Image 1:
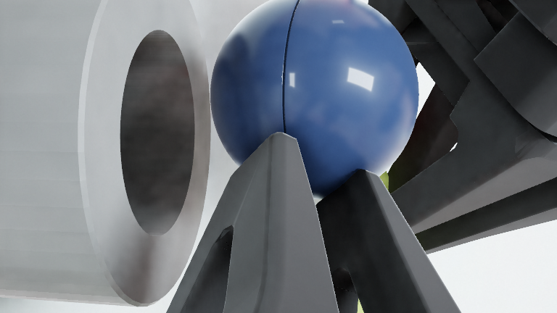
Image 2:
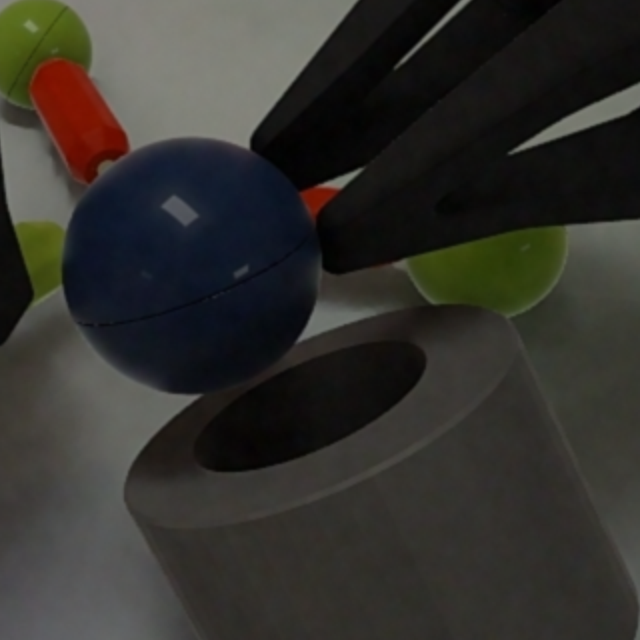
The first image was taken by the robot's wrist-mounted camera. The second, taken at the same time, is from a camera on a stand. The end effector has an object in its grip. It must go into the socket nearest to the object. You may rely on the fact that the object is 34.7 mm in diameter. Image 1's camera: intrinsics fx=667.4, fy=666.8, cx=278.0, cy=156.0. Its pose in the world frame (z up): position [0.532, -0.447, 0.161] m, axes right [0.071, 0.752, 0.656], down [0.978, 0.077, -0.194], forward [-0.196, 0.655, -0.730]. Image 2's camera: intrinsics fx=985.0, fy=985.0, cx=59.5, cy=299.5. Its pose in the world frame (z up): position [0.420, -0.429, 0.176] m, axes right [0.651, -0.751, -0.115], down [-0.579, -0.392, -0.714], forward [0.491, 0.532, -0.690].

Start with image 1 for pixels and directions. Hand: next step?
Swing the object's tail end 7° away from the camera, pivoting on its leading end. Shift the object 6.7 mm down in the image and 4.2 mm toward the camera. Then slide it straight in.
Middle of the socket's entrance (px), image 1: [163, 133]
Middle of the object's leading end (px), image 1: [218, 96]
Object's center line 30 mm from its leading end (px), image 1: [388, 96]
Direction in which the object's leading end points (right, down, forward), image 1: [-0.95, -0.03, 0.30]
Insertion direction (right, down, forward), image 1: [-0.98, -0.02, 0.19]
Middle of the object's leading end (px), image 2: [233, 378]
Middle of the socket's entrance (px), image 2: [305, 402]
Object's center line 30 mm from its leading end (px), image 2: [155, 180]
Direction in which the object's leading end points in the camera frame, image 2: [0.39, 0.89, 0.23]
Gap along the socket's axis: 8.7 mm
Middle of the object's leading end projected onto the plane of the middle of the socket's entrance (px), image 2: [261, 431]
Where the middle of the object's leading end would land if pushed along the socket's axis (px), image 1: [171, 95]
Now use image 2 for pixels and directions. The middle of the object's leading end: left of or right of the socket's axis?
Left
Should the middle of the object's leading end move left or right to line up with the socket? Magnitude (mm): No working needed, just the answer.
Right, 7.3 mm
